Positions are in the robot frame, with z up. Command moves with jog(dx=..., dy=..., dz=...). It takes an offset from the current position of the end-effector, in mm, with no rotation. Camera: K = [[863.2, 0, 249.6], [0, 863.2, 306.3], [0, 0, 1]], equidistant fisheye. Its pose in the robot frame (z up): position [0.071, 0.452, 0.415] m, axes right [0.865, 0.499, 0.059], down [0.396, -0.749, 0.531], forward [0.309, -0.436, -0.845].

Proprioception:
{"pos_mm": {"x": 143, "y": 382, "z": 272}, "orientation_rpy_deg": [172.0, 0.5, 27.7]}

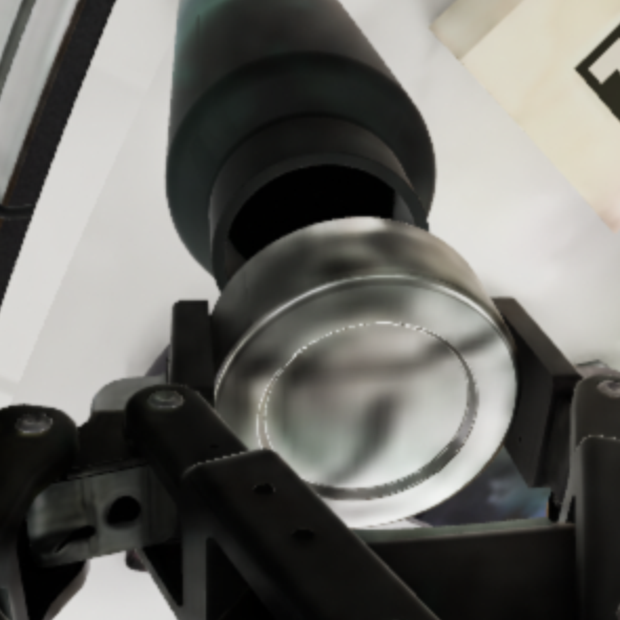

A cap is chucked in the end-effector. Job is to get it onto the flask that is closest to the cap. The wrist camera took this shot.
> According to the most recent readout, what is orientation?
[172.0, 0.5, 27.7]
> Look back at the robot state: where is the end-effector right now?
{"x": 143, "y": 382, "z": 272}
